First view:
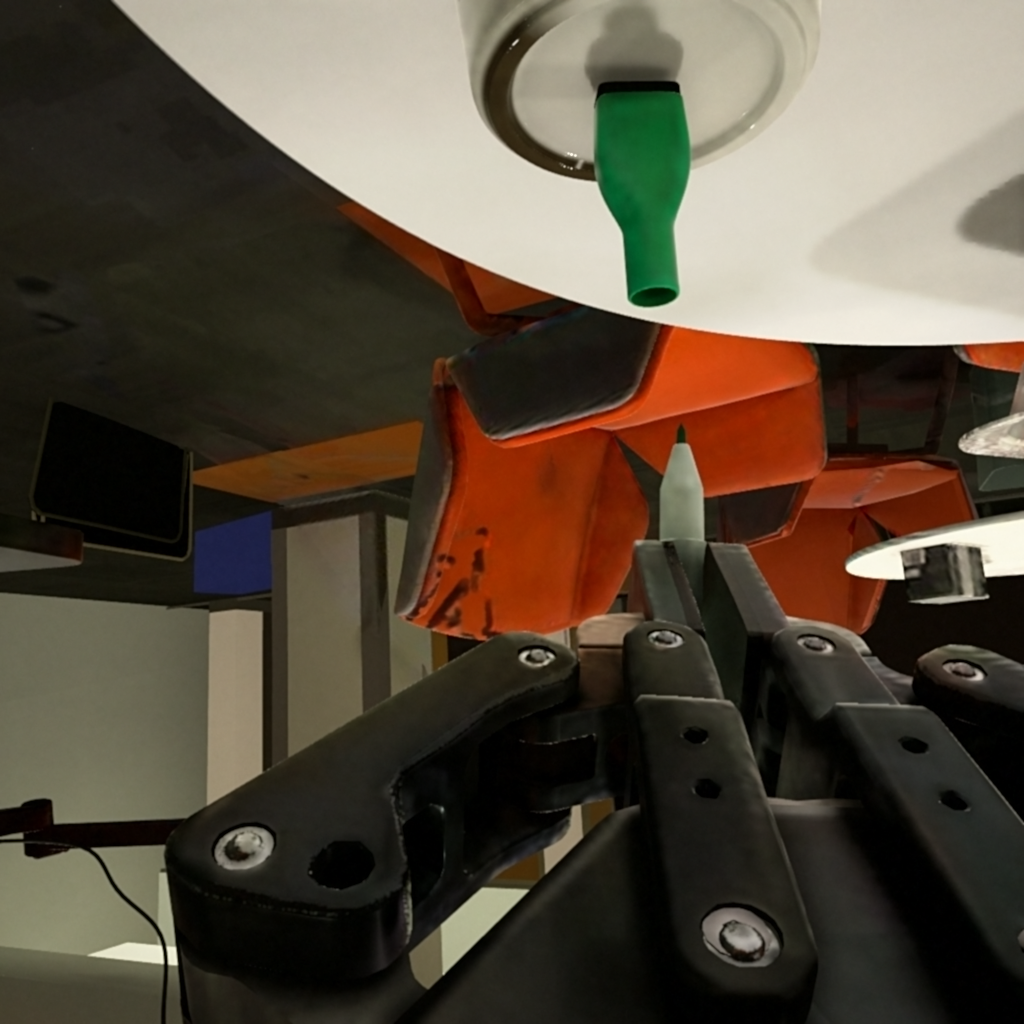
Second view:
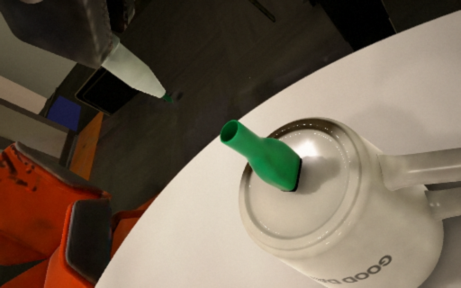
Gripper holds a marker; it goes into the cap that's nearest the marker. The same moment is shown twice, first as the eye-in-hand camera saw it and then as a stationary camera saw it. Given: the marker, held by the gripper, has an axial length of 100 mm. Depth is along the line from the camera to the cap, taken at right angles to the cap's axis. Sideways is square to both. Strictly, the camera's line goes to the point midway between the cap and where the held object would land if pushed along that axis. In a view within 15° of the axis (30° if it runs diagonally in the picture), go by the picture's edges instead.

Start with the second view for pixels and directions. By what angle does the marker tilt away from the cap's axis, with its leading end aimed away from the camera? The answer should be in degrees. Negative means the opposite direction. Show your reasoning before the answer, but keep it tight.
If it were straight, the marker would be seen about 66° from end-on
It's seen about 68° from end-on
Its back end leans 68 - 66 = 2° away from the camera, so its leading end points toward the camera
Final answer: -2
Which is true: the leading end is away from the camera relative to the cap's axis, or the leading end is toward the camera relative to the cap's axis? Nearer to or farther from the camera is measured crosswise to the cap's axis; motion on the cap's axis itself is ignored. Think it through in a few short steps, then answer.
The second view: leading end at (174, 103), cap at (229, 131)
The first view: leading end at (681, 421), cap at (653, 297)
Let g be the gap along the axis, d the offset away from the second view's camera, and s the offset downward in the second view
s ≈ 2.7 mm
In the second view it looks 20.7 mm out along the axis: 0.81 g + 0.59 d - 0.01 s = 20.7
In the first view it looks 3.3 mm across the axis (right is positive): -0.66 d + 0.75 s = 3.3
Solving: g = 27.0 mm, d = -1.9 mm
Final answer: toward
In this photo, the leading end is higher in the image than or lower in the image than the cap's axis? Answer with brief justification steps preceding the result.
Leading end at (174, 103), cap at (229, 131)
Gap along the axis ≈ 27.0 mm
Pushed straight in, it lands at (227, 138)
Its miss has a component of 6.7 px down in the image
Scale that way ≈ 2.52 px/mm
Offset = 6.7 / 2.52 = 2.7 mm
Final answer: lower
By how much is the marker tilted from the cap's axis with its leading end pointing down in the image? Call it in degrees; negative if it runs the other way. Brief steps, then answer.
Leading end at (174, 103)
20 mm back along its center line: (123, 64)
If it were straight, that would be at (121, 68)
The difference has a component of 4.9 px up in the image
At about 3.36 px/mm, that's 4.9 / 3.36 = 1.5 mm
Its back end leans asin(1.5 / 20) = 4° that way, so its leading end points down in the image
Final answer: 4
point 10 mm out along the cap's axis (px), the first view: (657, 342)
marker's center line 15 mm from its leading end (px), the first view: (681, 494)
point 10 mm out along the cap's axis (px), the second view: (211, 119)
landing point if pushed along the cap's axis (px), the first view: (670, 295)
